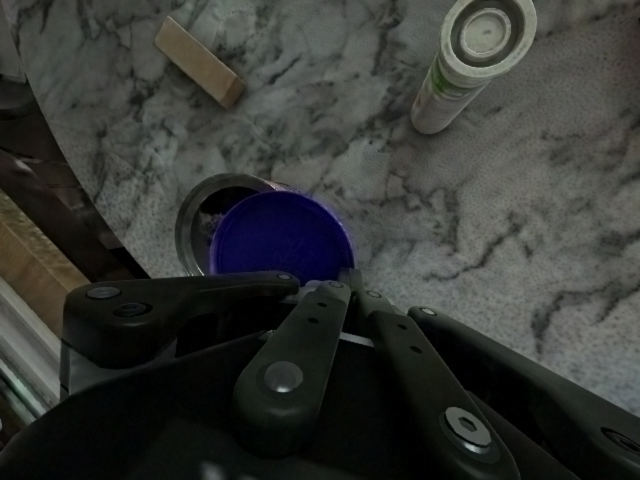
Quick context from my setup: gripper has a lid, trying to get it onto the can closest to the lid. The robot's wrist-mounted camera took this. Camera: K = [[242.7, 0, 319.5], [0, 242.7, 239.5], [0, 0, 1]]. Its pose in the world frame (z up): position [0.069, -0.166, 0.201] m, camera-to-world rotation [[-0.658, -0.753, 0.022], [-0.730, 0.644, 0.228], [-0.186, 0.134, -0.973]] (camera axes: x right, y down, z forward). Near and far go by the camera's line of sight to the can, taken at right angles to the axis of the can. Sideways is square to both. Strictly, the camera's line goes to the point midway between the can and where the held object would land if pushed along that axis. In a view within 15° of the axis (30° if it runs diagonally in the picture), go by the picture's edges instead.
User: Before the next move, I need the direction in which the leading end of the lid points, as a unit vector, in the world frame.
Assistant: [-0.03, 0.01, -1.00]

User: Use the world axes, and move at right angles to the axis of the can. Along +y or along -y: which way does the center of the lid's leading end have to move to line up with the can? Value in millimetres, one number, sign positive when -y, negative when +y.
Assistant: -15.2

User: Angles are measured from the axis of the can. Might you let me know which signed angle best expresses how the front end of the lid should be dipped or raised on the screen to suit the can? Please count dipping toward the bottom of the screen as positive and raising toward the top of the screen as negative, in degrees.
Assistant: -2°

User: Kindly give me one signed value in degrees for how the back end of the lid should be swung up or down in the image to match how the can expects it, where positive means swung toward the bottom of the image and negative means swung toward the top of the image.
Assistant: +2°

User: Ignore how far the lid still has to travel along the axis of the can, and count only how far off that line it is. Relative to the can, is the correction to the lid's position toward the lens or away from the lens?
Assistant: Away from the lens

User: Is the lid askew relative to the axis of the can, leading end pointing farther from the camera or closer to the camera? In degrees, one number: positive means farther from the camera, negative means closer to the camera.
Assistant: 0

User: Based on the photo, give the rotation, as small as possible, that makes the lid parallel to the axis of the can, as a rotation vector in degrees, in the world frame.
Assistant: [0, -2, 0]

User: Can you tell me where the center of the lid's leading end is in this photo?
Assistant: (282, 265)

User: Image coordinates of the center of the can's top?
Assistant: (234, 242)

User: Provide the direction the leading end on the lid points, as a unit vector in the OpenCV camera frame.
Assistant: [0.20, -0.11, 0.97]

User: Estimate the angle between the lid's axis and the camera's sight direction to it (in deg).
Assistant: 24°

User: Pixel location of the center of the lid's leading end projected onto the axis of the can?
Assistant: (233, 243)

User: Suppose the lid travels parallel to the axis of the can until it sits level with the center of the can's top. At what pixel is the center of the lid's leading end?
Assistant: (283, 264)

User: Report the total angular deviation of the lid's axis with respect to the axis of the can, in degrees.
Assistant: 2°
